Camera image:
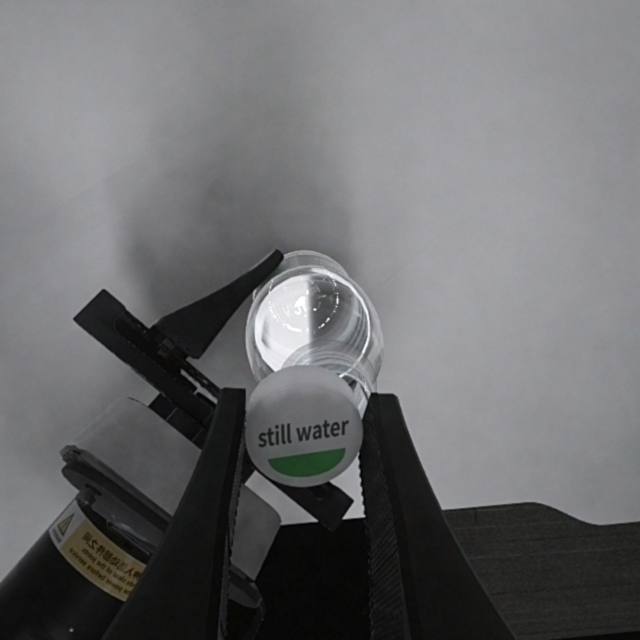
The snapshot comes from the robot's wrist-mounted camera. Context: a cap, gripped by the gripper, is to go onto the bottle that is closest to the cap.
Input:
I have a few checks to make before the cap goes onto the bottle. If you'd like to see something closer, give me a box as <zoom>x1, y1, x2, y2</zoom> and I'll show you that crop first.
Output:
<zoom>190, 270, 450, 530</zoom>
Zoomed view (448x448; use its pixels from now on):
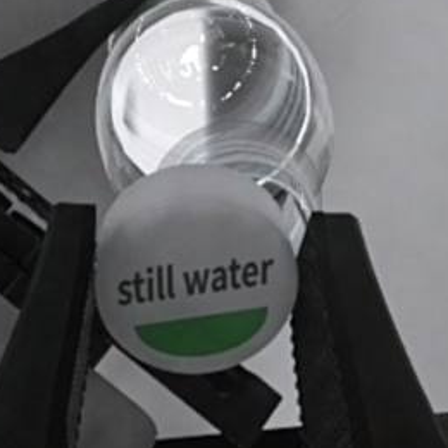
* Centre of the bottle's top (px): [245, 242]
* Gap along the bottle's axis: 2 mm
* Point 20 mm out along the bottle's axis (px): [259, 298]
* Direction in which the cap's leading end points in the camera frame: [-0.08, -0.32, 0.94]

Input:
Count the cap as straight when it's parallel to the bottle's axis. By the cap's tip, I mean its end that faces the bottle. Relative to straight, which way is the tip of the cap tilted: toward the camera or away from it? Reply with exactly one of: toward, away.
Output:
toward

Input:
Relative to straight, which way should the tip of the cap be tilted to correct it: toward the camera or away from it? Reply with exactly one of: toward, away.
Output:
away
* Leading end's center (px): [194, 250]

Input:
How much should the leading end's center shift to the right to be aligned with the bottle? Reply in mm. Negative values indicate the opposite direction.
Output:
+9
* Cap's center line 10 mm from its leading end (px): [197, 283]
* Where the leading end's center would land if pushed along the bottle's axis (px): [193, 245]
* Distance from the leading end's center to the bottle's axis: 9 mm
